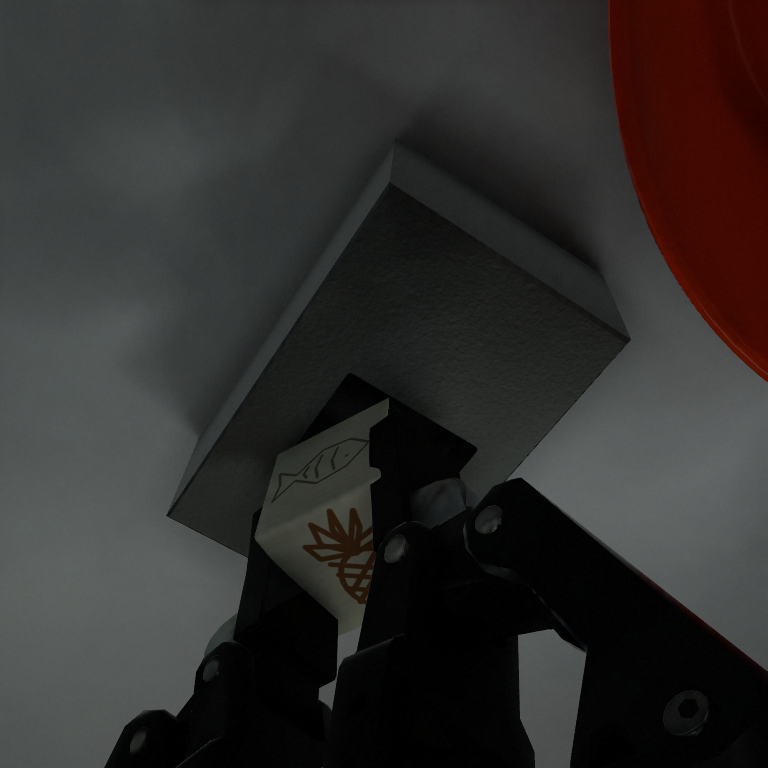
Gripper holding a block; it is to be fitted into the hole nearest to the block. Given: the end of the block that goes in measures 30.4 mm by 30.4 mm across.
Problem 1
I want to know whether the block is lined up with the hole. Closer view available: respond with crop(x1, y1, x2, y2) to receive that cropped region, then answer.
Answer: crop(190, 260, 610, 680)
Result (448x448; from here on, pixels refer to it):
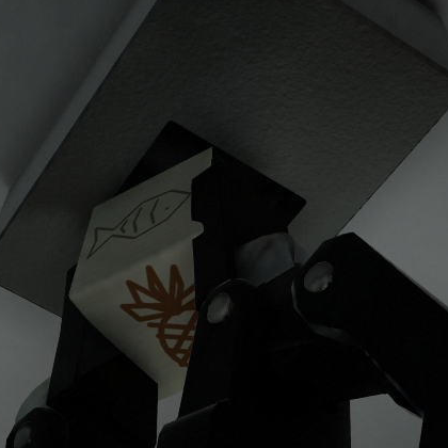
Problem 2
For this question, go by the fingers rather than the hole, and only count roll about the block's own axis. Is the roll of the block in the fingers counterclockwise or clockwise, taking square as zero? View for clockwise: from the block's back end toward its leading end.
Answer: Clockwise
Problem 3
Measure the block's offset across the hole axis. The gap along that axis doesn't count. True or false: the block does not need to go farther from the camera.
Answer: True
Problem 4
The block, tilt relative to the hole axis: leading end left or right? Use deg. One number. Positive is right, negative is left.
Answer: 1
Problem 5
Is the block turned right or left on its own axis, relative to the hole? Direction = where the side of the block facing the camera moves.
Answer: Right
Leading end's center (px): (190, 229)
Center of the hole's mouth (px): (195, 218)
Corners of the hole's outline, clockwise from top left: (169, 119), (308, 200), (218, 307), (85, 234)
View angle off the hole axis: 34°
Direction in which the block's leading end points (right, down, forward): [0.06, -0.47, 0.88]
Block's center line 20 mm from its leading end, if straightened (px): (183, 287)
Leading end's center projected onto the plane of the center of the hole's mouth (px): (190, 226)
